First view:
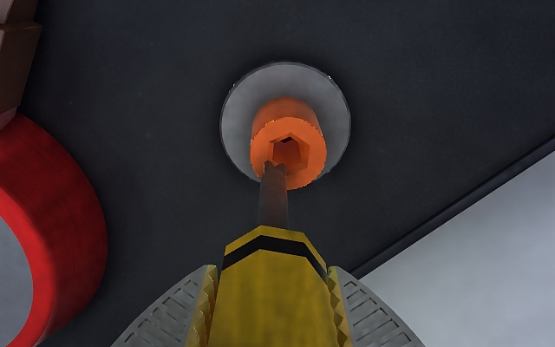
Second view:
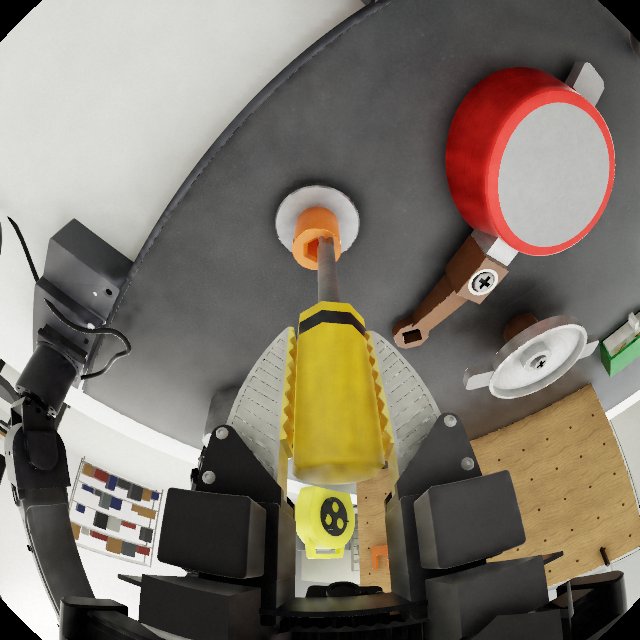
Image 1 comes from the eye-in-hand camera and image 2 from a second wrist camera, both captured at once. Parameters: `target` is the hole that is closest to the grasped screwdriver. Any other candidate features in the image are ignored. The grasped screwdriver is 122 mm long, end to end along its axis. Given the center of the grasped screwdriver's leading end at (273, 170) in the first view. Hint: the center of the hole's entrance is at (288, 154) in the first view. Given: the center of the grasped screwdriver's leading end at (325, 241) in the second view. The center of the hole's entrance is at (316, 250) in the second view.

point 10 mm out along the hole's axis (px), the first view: (289, 164)
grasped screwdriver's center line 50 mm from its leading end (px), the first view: (272, 239)
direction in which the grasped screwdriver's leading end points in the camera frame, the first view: [0.00, -0.38, 0.92]
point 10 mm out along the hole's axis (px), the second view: (316, 259)
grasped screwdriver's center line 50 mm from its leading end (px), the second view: (328, 299)
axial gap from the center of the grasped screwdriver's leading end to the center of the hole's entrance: 0.3 mm
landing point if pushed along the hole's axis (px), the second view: (325, 240)
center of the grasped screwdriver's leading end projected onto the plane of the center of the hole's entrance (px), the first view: (273, 169)
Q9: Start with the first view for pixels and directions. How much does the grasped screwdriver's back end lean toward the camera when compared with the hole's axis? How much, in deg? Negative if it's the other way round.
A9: 0
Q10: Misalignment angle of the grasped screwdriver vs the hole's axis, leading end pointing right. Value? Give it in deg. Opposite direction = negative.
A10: 1
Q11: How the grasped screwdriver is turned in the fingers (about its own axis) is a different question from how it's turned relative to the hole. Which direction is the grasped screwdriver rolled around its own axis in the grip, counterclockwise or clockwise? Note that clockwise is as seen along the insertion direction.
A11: clockwise
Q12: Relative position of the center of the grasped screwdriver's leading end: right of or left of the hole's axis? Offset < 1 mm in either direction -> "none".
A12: left
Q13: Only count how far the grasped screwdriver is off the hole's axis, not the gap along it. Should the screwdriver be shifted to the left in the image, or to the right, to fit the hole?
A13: It should be shifted to the right.
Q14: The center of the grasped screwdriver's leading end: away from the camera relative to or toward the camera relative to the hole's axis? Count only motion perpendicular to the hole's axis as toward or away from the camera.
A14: away
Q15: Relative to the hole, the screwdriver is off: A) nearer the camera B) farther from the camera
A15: B
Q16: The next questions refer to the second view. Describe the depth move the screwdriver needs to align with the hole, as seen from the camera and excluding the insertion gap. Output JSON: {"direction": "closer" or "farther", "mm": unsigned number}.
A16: {"direction": "farther", "mm": 6.1}
